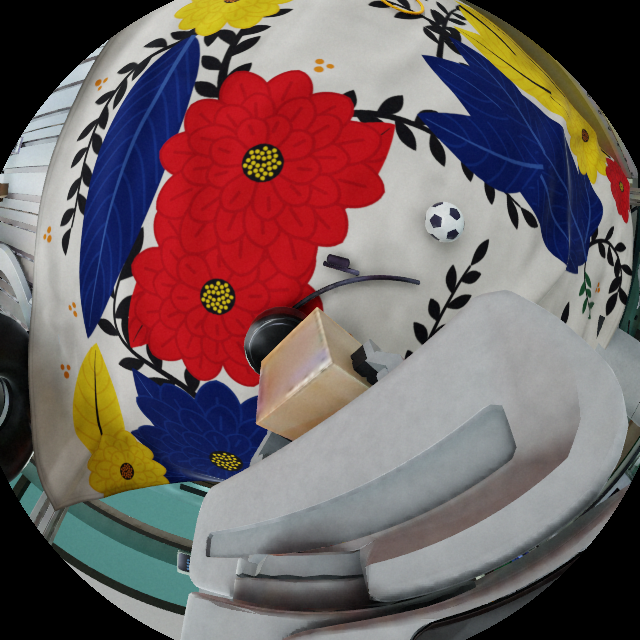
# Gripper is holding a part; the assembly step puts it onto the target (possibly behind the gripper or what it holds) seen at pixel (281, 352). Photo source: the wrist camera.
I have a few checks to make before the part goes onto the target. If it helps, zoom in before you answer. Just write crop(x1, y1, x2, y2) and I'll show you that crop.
crop(220, 190, 480, 450)
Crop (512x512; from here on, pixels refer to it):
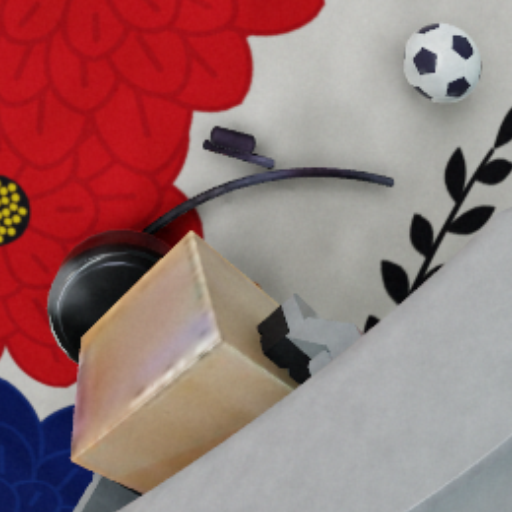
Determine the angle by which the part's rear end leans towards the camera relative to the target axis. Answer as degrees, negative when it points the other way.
-8
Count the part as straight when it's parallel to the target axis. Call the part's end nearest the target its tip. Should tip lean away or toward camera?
away
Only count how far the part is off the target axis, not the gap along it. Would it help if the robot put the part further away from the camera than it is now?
Yes
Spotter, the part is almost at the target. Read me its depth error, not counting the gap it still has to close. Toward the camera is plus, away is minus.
+1.4 mm
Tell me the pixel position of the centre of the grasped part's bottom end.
(192, 329)
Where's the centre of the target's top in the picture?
(120, 320)
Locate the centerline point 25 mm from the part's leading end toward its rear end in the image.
(200, 375)
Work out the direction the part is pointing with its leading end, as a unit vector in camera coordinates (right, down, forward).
[-0.13, -0.48, 0.87]
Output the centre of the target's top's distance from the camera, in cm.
19.0 cm
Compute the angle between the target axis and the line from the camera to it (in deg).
29
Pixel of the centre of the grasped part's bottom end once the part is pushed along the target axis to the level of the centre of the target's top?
(189, 315)
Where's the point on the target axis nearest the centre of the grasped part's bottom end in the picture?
(119, 335)
